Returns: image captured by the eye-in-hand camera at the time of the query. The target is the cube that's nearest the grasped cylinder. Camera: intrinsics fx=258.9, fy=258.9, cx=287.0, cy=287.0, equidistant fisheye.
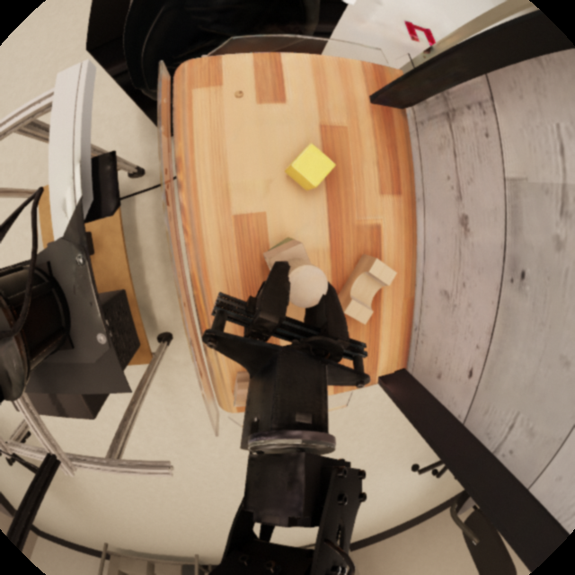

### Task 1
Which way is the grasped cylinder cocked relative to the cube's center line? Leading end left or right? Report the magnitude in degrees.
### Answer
Left, 1°
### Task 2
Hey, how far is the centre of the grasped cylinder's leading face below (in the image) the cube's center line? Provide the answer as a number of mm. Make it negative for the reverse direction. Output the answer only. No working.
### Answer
6
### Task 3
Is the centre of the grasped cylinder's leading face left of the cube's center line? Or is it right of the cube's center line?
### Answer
Right
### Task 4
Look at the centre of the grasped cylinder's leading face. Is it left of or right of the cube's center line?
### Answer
Right
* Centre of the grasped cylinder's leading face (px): (296, 276)
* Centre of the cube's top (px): (292, 268)
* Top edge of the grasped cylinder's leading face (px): (296, 257)
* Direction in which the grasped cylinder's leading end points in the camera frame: [-0.19, -0.26, 0.95]
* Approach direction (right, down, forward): [-0.18, -0.26, 0.95]
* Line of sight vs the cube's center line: 16°
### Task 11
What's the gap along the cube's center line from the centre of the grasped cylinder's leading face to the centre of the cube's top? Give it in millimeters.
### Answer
Can't tell exactly at this size: roughly 0 to 6 mm. A closer look would help.
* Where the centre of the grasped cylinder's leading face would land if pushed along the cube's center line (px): (295, 276)
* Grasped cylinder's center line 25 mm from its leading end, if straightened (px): (304, 285)
